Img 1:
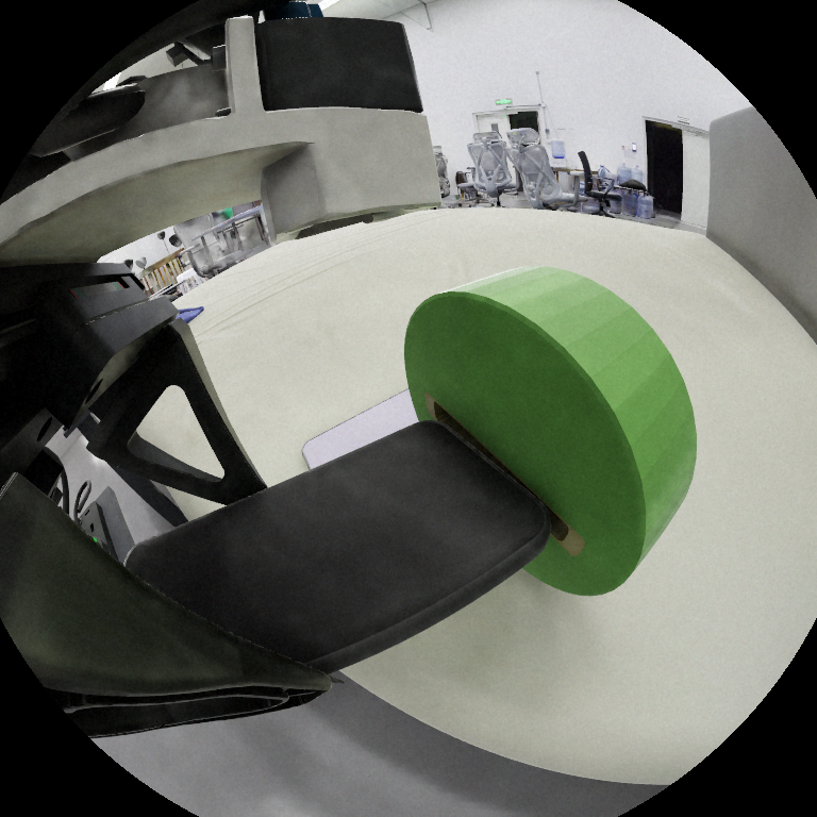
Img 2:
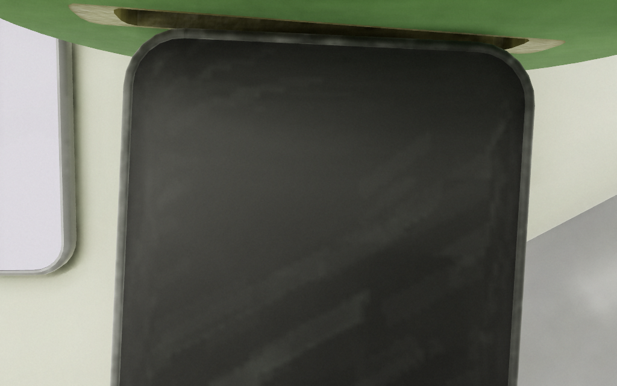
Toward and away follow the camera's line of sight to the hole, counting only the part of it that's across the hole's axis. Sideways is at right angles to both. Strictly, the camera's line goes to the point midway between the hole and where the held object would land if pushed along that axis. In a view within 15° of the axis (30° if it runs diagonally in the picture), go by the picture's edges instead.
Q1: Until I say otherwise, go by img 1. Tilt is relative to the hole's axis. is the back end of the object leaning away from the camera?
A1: no
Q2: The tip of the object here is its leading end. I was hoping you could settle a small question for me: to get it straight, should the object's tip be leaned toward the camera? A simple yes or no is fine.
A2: Yes
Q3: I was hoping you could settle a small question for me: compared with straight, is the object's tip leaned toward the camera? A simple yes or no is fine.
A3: No
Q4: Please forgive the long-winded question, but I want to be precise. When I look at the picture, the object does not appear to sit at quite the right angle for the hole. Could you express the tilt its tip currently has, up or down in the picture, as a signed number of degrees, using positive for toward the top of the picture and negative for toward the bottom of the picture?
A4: -3°
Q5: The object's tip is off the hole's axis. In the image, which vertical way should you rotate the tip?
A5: Up
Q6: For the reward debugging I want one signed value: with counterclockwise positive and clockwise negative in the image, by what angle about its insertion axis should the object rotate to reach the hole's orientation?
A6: -9°
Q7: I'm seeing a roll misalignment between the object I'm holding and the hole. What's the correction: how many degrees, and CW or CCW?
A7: 9° CW
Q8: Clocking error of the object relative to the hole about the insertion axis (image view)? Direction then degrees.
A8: CCW 9 deg
